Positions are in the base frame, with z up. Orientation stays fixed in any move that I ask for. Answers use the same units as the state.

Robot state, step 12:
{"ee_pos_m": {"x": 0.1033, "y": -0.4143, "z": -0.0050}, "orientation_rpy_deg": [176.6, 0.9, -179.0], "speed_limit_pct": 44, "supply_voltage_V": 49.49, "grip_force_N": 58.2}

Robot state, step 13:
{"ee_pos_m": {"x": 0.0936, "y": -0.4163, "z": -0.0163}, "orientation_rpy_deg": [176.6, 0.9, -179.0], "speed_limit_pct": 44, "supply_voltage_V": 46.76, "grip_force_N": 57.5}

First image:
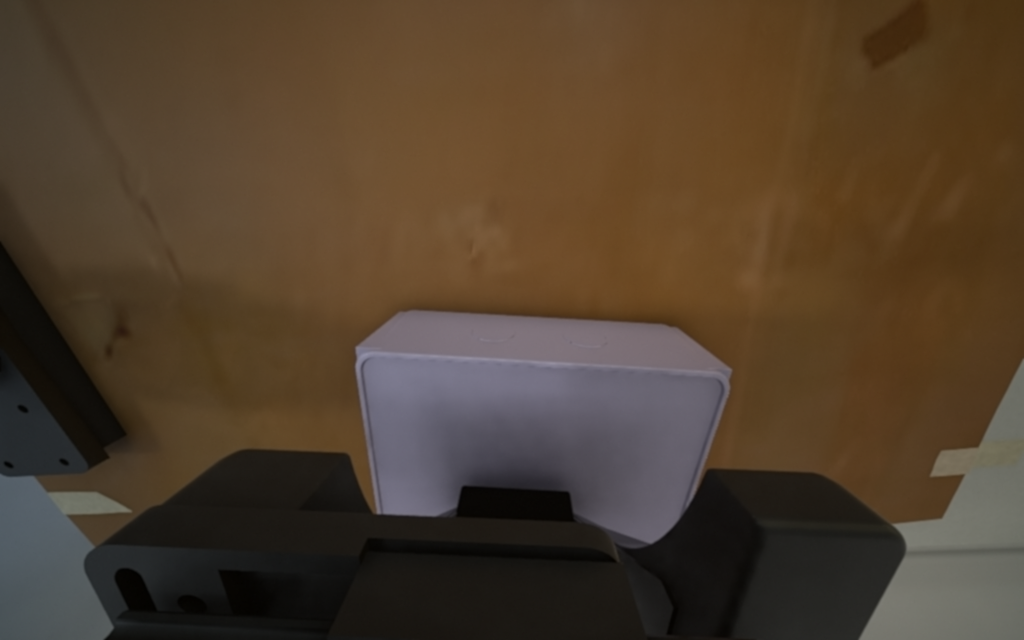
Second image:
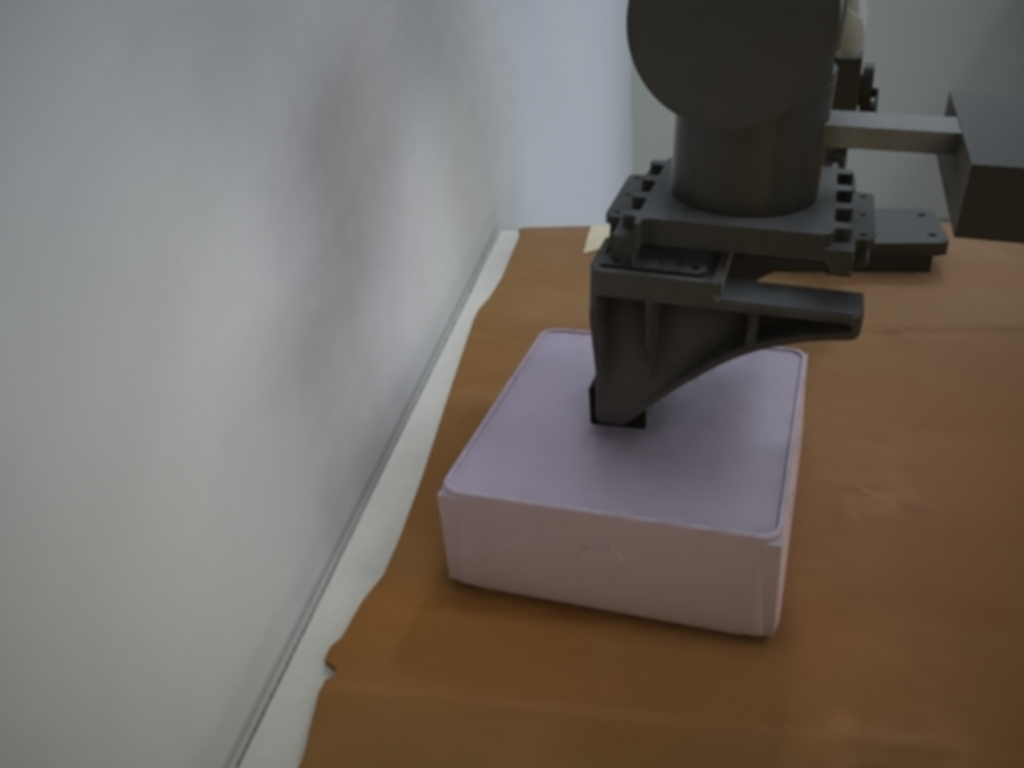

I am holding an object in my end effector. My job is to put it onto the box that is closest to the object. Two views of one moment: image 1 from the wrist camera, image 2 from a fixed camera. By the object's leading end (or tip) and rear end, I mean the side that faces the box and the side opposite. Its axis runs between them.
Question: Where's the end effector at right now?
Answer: {"x": 0.0936, "y": -0.4163, "z": -0.0163}
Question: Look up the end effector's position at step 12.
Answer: {"x": 0.1033, "y": -0.4143, "z": -0.0050}
